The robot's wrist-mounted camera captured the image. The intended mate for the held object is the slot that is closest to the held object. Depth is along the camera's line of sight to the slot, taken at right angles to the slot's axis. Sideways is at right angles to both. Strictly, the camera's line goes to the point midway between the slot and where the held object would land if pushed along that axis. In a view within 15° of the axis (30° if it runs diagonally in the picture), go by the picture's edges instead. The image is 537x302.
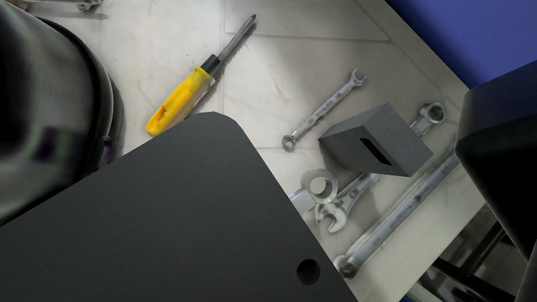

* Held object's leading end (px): [333, 175]
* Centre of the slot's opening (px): [374, 151]
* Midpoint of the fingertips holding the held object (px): [235, 245]
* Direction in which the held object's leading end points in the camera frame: [0.83, -0.56, 0.07]
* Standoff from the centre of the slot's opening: 31.9 mm
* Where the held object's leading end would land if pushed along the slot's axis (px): [366, 143]
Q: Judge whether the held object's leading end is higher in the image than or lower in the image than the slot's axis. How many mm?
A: 7.4 mm higher
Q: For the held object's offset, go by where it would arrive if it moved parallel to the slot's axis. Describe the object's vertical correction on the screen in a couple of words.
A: Move it down
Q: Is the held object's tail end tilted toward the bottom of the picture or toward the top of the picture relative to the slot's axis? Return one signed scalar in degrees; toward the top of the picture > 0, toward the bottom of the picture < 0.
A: +9
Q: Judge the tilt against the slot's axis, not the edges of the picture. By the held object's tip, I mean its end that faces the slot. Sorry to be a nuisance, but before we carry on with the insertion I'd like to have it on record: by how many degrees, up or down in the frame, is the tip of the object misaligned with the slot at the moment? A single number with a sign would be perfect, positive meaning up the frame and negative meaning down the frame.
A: -9°
